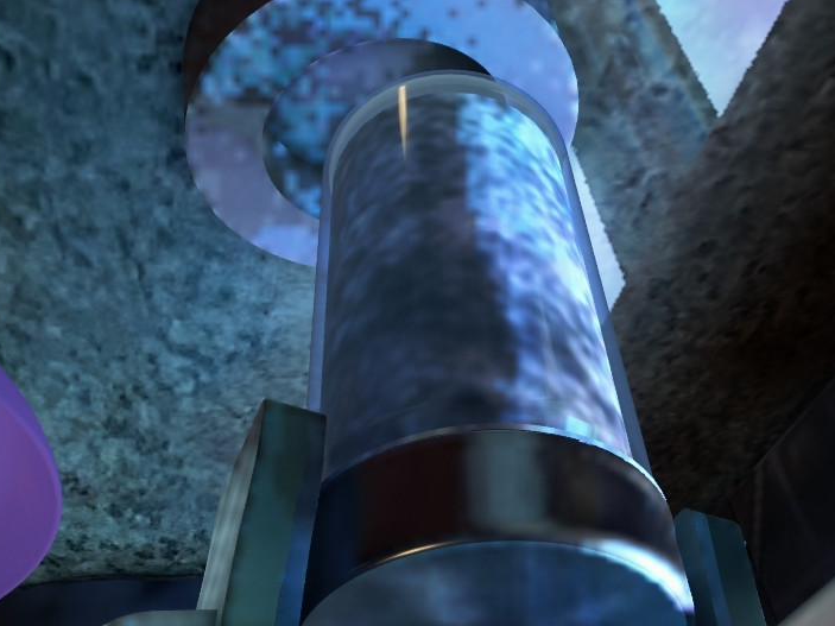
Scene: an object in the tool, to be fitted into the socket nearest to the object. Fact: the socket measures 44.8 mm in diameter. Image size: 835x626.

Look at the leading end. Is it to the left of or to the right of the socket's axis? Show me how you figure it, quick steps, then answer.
Leading end at (445, 171), socket at (387, 142)
Gap along the axis ≈ 7.8 mm
Pushed straight in, it lands at (437, 141)
Its miss has a component of 49.0 px to the right
Scale that way ≈ 5.52 px/mm
Offset = 49.0 / 5.52 = 8.9 mm
=> right
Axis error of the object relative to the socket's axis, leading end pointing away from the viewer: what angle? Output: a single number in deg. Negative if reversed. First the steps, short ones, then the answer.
If it were straight, the object would be seen about 44° from end-on
It's seen about 35° from end-on
Its rear end leans 44 - 35 = 9° toward the viewer, so its leading end points away from the viewer
=> 9
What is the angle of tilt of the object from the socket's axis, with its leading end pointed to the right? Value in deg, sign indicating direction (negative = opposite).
6
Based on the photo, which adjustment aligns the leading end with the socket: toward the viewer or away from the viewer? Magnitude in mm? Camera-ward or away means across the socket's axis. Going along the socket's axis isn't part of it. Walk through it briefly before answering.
Leading end at (445, 171), socket at (387, 142)
Gap along the axis ≈ 7.8 mm
Pushed straight in, it lands at (437, 141)
Its miss has a component of 10.9 px away from the viewer
Scale that way ≈ 4.12 px/mm
Offset = 10.9 / 4.12 = 2.6 mm
=> toward, 2.6 mm
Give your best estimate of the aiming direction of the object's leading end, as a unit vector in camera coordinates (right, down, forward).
[-0.05, -0.65, 0.75]
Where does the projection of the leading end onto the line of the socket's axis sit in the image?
(394, 172)
